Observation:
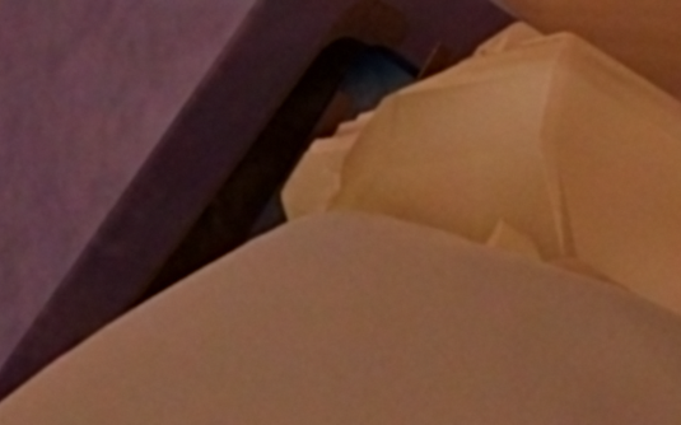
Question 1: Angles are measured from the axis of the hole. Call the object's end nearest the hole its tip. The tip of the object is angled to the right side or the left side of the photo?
It is angled to the left side.
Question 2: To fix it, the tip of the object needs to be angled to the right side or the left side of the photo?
It needs to be angled to the right side.
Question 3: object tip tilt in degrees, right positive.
-8
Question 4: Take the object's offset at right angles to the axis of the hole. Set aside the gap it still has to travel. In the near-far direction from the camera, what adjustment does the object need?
Move it farther from the camera.
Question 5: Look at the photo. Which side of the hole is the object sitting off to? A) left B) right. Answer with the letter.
B
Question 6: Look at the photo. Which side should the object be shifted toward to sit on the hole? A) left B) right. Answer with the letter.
A
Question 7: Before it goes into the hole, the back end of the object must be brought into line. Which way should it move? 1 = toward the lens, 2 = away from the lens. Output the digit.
1
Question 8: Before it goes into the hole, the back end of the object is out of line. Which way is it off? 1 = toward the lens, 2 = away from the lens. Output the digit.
2
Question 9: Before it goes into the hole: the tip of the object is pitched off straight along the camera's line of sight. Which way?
Toward the lens
